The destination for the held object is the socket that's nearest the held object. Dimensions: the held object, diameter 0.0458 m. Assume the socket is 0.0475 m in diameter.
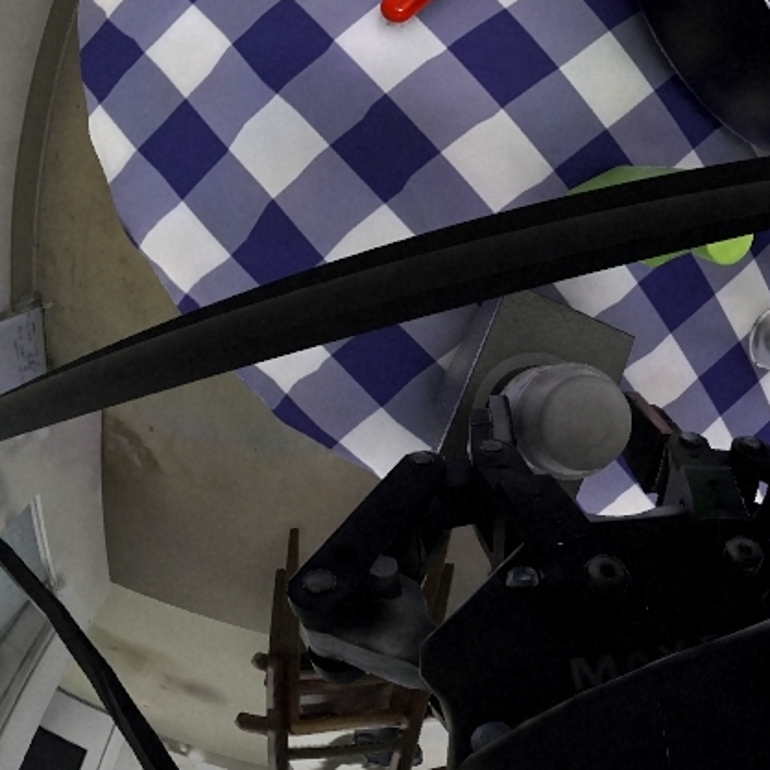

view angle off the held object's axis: 10 degrees
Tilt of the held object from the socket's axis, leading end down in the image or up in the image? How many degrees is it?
down, 1 degree
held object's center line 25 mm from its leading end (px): (558, 419)
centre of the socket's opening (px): (535, 415)
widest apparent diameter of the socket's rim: 102 px
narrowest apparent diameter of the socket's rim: 98 px
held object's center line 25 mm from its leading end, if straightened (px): (563, 420)
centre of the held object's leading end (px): (547, 418)
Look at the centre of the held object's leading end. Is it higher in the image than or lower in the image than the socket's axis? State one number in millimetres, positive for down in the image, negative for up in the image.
+0.6
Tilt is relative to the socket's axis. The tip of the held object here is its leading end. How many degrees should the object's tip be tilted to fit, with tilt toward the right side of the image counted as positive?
-5°
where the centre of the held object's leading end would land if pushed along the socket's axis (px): (539, 417)
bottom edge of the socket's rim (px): (535, 466)
